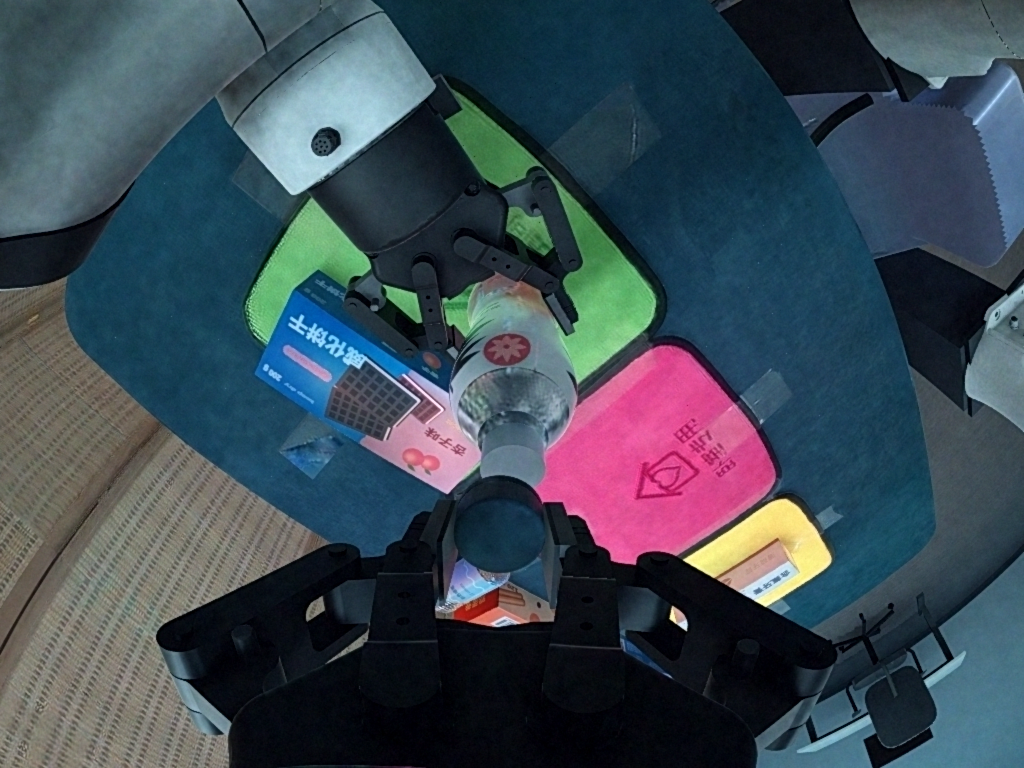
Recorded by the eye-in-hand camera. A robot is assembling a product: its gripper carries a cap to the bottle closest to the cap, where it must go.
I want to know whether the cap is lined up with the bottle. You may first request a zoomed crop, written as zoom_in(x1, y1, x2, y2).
zoom_in(430, 430, 610, 610)
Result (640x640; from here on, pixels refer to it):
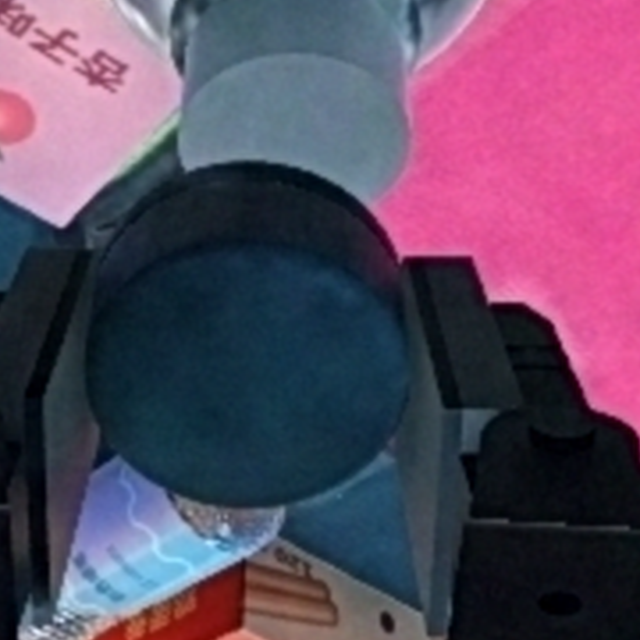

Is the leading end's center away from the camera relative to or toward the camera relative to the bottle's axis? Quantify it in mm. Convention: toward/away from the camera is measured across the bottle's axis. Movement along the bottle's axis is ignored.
Toward, 0.6 mm

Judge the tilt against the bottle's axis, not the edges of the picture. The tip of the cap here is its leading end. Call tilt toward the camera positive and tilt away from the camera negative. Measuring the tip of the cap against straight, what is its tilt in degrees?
-17°
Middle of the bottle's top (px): (294, 145)
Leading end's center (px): (249, 296)
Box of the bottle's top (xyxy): [179, 53, 412, 228]
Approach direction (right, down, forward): [0.01, -0.50, 0.86]
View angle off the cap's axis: 30°
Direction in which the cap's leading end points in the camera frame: [-0.01, -0.24, 0.97]
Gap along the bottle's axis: 24.4 mm
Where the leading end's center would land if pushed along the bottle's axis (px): (255, 140)
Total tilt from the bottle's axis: 17°
